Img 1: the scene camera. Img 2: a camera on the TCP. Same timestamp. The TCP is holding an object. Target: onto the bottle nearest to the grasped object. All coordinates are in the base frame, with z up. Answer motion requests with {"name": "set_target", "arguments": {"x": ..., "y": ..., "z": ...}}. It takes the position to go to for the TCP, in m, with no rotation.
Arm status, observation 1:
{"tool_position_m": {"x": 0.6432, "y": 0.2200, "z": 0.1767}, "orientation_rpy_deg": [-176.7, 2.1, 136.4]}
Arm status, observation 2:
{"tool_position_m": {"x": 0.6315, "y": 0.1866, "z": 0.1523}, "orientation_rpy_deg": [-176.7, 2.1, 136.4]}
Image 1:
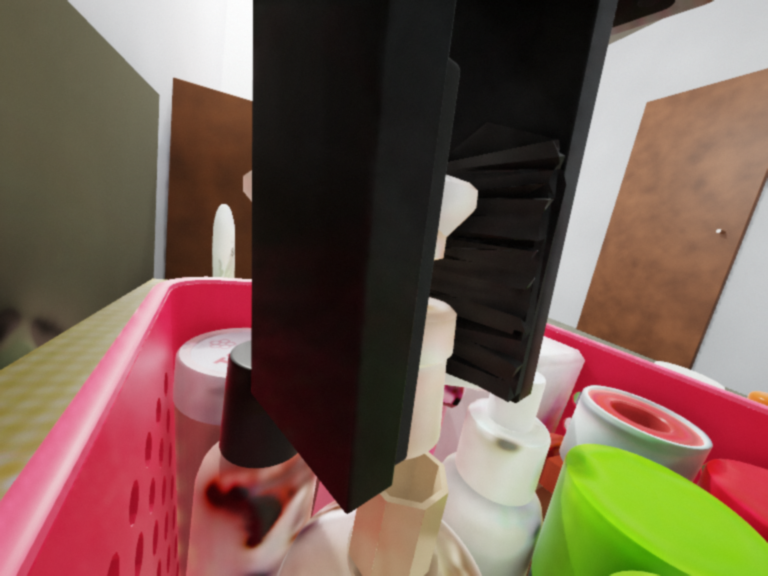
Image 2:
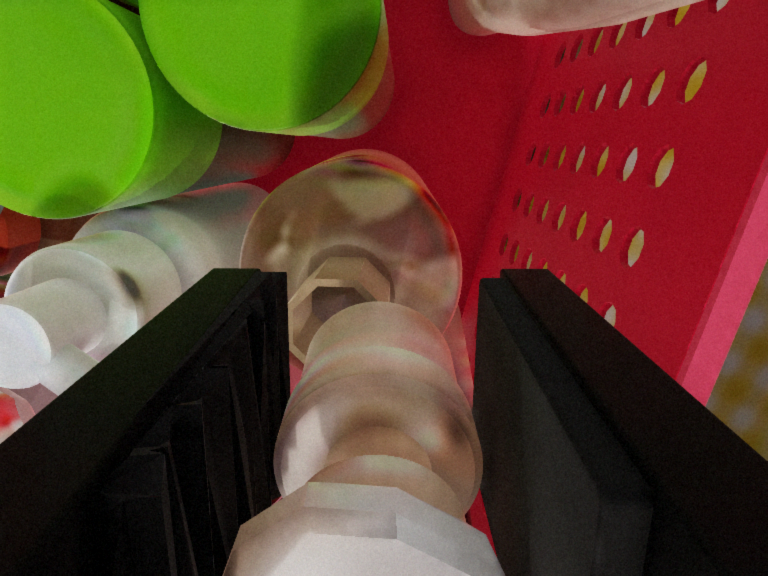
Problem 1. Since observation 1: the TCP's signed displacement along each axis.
{"x": -0.0117, "y": -0.0334, "z": -0.0244}

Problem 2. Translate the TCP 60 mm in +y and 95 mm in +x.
{"name": "set_target", "arguments": {"x": 0.7265, "y": 0.2466, "z": 0.1523}}
